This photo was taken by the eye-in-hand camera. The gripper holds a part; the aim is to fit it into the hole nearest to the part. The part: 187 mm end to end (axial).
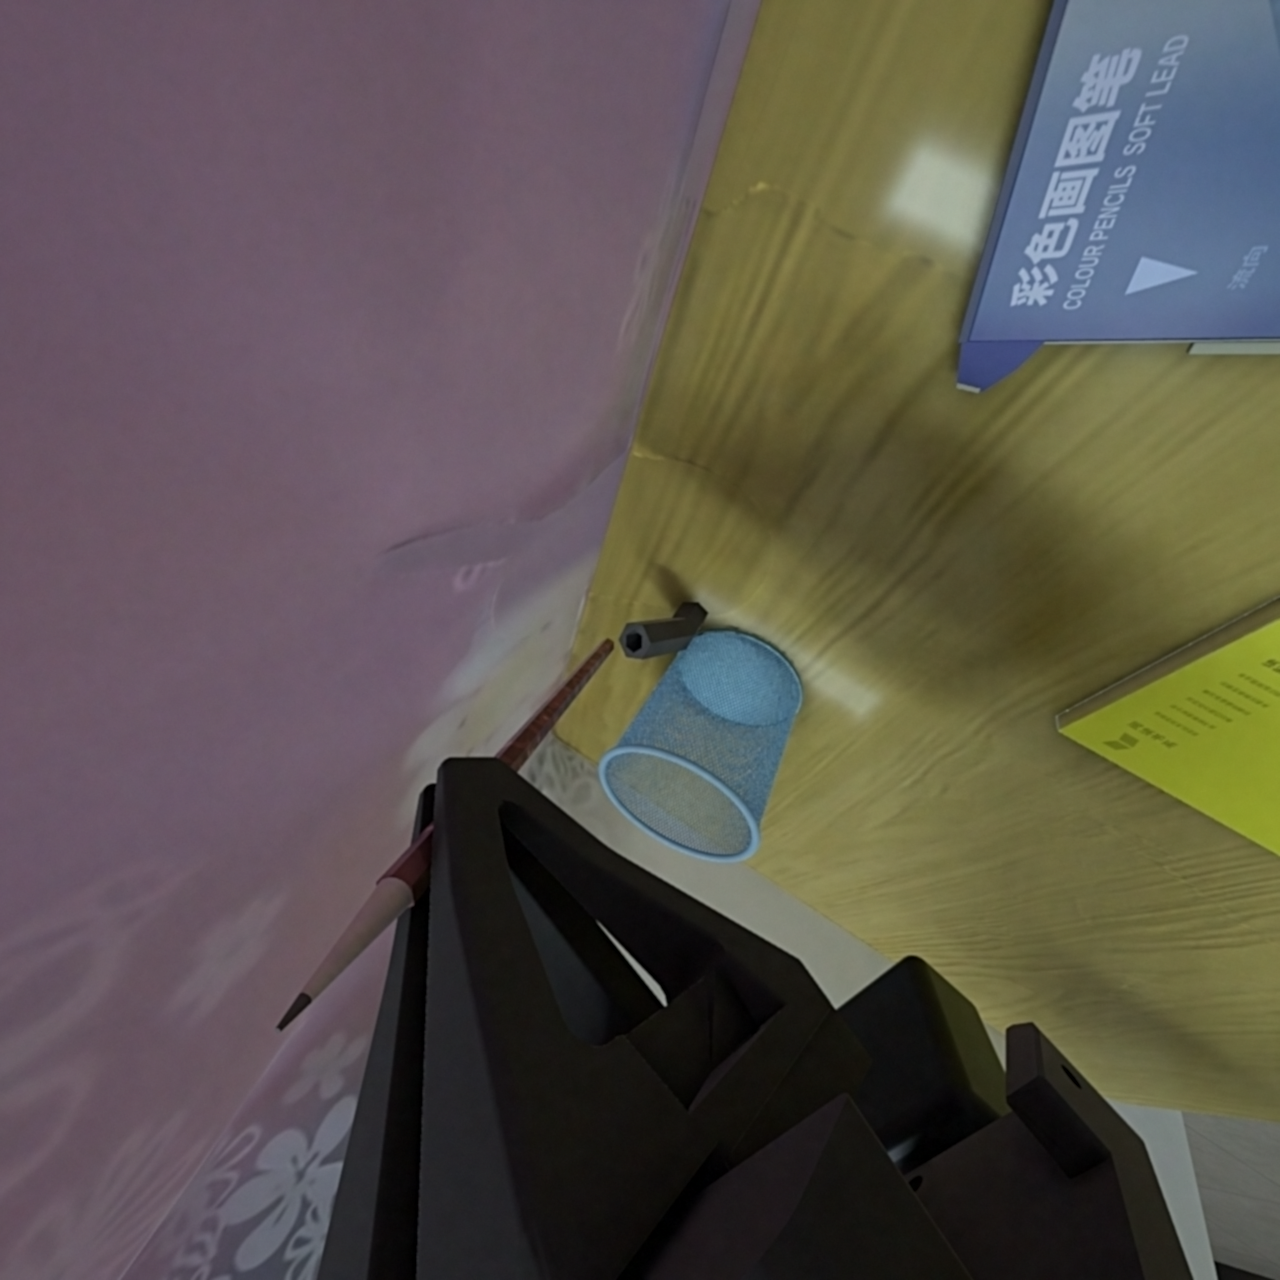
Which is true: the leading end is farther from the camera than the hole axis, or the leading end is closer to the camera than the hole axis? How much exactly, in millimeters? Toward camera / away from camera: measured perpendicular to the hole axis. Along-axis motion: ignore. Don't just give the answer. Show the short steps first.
Leading end at (607, 644), hole at (633, 641)
Gap along the axis ≈ 17.5 mm
Pushed straight in, it lands at (629, 641)
Its miss has a component of 4.1 px farther from the camera
Scale that way ≈ 1.53 px/mm
Offset = 4.1 / 1.53 = 2.7 mm
So: Farther, 2.7 mm
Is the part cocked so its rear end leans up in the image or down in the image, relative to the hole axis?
Down
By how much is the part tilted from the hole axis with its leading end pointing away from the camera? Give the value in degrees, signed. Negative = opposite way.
26
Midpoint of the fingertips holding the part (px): (459, 772)
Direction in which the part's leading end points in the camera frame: [0.15, -0.24, 0.96]
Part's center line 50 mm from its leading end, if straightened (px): (528, 658)
